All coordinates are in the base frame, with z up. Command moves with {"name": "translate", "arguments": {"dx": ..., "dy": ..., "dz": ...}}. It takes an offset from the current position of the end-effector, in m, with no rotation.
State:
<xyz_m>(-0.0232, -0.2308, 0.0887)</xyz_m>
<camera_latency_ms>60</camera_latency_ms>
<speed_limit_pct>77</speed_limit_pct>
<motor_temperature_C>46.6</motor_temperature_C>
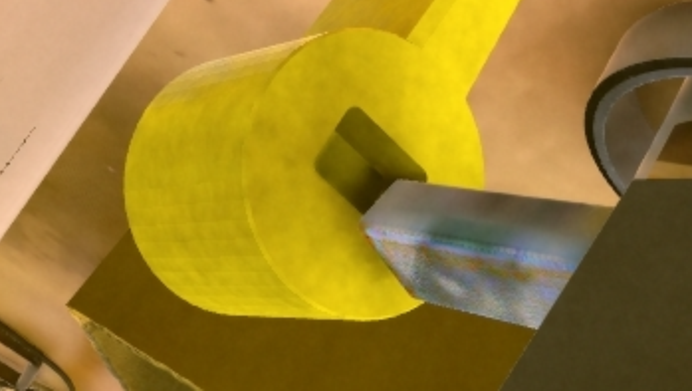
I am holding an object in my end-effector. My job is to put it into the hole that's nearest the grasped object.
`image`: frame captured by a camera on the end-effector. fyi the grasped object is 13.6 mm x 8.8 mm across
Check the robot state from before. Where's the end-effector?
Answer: (-0.0232, -0.2308, 0.0887)
